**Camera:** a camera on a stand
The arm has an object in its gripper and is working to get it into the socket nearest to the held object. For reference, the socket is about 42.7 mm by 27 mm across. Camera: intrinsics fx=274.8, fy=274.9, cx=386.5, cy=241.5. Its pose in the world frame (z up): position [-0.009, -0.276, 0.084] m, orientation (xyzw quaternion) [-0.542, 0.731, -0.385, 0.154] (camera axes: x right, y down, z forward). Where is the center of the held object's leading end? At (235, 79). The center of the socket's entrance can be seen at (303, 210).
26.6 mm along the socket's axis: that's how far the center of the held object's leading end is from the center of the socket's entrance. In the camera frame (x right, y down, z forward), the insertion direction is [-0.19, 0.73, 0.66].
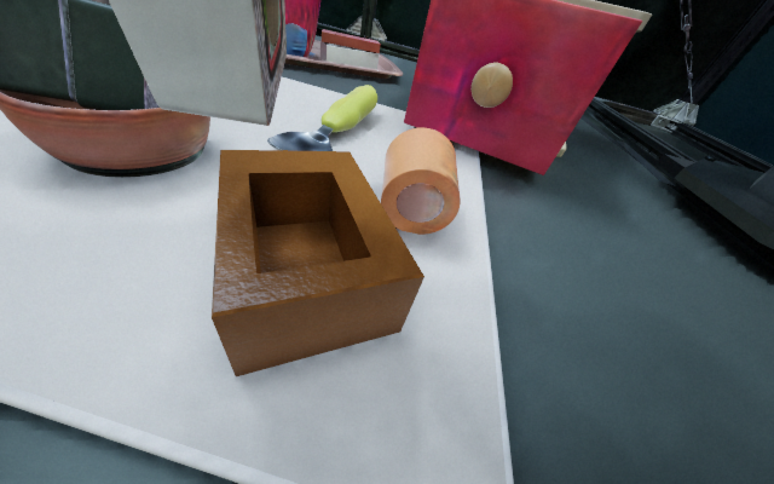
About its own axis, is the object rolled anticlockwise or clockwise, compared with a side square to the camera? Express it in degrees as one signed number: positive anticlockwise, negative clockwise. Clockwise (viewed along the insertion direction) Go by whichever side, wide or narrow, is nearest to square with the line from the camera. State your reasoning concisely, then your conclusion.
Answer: Across its lower end, its midline runs from (187, 70) to (279, 87)
Square to the camera, that would run from (186, 77) to (279, 81)
So it's rolled about 17° clockwise
=> -17
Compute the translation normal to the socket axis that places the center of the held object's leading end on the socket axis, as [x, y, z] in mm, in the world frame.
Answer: [-21.7, -13.1, 0.0]
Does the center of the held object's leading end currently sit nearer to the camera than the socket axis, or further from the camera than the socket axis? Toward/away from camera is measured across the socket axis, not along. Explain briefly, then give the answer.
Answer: Lower end at (235, 79), socket at (303, 210)
Gap along the axis ≈ 26.6 mm
Pushed straight in, it lands at (249, 172)
Its miss has a component of 38.7 px further from the camera
Scale that way ≈ 1.84 px/mm
Offset = 38.7 / 1.84 = 21.0 mm
=> further
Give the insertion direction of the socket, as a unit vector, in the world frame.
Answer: [0.00, 0.00, -1.00]
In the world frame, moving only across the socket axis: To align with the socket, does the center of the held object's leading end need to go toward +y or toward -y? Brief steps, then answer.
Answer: Move to the right ≈ 14.2 mm, along [-0.05, -1.00, 0.00]
Move further from the camera ≈ -21.0 mm, along [1.00, -0.05, 0.00]
y: 14.2 × -1.0 + -21.0 × -0.05 = -13.2 mm
=> -y
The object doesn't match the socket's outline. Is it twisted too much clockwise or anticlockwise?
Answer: clockwise
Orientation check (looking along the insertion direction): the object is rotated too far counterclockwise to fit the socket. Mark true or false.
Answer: False
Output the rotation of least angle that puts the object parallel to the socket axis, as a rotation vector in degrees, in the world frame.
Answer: [2, 15, 0]
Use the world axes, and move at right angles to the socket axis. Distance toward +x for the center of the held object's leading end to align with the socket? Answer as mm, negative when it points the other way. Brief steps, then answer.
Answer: Move to the right ≈ 14.2 mm, along [-0.05, -1.00, 0.00]
Move further from the camera ≈ -21.0 mm, along [1.00, -0.05, 0.00]
x: 14.2 × -0.05 + -21.0 × 1.0 = -21.7 mm
=> -21.7
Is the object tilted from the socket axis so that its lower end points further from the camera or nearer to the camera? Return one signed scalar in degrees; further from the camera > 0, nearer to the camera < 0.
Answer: 15
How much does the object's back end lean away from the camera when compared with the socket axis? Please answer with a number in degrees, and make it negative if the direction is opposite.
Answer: -15
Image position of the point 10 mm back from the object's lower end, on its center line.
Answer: (226, 34)
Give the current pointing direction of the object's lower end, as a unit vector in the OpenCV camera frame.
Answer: [-0.24, 0.53, 0.81]
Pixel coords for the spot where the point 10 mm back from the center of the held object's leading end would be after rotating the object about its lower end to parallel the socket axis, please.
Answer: (228, 30)
